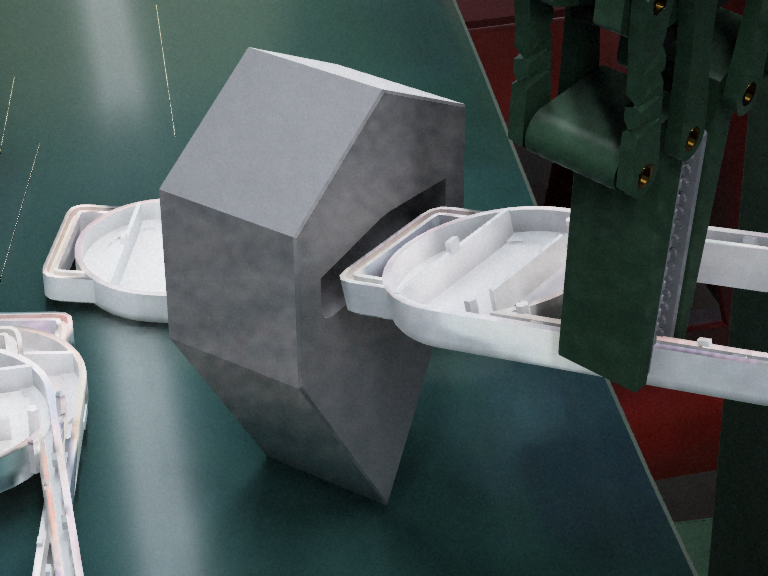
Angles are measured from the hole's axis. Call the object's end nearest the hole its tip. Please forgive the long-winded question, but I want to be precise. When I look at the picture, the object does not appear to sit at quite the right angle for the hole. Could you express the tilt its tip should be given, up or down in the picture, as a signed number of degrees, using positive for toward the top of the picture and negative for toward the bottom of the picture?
+9°
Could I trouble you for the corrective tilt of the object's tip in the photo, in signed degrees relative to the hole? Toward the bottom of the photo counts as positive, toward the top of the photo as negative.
-9°
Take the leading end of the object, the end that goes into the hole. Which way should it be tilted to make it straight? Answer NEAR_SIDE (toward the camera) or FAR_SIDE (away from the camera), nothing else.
NEAR_SIDE
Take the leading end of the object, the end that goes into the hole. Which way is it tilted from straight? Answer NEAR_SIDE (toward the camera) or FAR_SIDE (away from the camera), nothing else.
FAR_SIDE
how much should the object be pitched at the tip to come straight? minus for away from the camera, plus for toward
+11°
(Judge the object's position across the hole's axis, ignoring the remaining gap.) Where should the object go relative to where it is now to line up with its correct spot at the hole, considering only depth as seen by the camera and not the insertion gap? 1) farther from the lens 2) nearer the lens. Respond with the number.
1
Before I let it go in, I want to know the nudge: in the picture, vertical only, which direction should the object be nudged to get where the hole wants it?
Up
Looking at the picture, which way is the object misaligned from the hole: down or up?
Down
